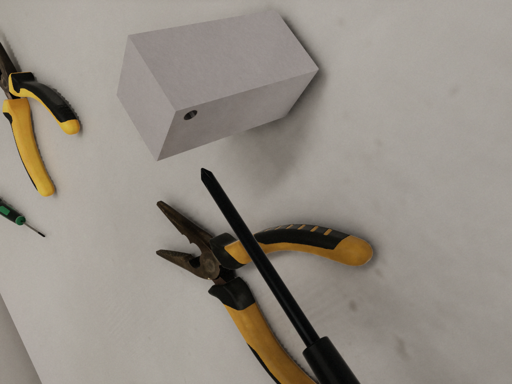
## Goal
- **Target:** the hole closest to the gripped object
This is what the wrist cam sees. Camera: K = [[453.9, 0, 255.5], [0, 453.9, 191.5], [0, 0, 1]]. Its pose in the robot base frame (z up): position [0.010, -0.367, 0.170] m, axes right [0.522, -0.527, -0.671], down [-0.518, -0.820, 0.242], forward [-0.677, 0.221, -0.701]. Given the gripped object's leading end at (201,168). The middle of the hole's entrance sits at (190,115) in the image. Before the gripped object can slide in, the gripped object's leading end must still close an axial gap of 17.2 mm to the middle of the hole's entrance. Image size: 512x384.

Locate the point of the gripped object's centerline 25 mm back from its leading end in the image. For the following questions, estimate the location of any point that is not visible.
(236,222)
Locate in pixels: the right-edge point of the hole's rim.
(197,111)
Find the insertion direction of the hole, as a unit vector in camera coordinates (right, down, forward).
[-0.53, -0.82, 0.22]
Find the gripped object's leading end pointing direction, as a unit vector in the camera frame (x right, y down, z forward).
[-0.50, -0.73, 0.46]
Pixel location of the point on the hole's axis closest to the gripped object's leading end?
(215,154)
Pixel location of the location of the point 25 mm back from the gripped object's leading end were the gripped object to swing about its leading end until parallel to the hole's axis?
(238,227)
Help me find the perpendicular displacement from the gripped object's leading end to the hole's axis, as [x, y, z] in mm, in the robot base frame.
[8.4, 0.0, -1.2]
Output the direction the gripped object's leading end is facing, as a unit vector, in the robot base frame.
[-0.20, 0.97, -0.16]
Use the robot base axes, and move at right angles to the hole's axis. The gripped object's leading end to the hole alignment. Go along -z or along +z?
-z
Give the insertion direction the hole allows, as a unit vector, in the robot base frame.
[0.00, 1.00, 0.00]
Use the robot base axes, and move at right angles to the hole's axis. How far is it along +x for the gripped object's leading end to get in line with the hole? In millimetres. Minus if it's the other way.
8.4
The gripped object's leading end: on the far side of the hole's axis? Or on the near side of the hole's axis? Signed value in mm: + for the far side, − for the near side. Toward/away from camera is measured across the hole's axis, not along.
5.4
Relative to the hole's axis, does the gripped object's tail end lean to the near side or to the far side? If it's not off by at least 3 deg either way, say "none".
near side
